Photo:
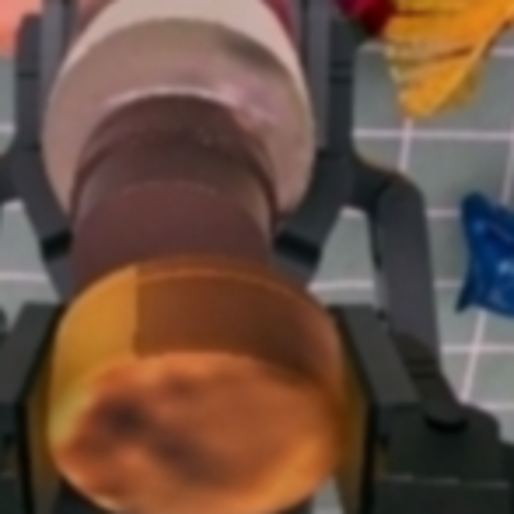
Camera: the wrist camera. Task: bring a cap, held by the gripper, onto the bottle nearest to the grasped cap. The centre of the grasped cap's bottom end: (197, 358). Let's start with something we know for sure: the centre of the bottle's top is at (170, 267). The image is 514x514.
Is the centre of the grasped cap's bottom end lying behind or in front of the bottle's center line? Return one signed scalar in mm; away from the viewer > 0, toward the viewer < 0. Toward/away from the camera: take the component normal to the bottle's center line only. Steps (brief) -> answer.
Leading end at (197, 358), bottle at (170, 267)
Gap along the axis ≈ 32.8 mm
Pushed straight on, it lands at (199, 228)
Its miss has a component of 40.5 px toward the viewer
Scale that way ≈ 4.87 px/mm
Offset = 40.5 / 4.87 = 8.3 mm
So: -8.3

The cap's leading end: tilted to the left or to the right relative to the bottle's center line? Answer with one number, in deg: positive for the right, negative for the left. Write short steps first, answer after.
Leading end at (197, 358)
10 mm back along its center line: (197, 414)
If it were straight, that would be at (197, 408)
The difference has a component of 1.0 px to the right
At about 7.59 px/mm, that's 1.0 / 7.59 = 0.1 mm
Its rear end leans asin(0.1 / 10) = 1° that way, so its leading end points to the left
So: -1

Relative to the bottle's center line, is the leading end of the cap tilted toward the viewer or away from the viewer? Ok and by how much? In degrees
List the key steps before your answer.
If it were straight, the cap would be seen about 41° from end-on
It's seen about 48° from end-on
Its rear end leans 48 - 41 = 7° away from the viewer, so its leading end points toward the viewer
So: toward, 7 degrees
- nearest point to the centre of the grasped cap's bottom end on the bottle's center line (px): (163, 400)
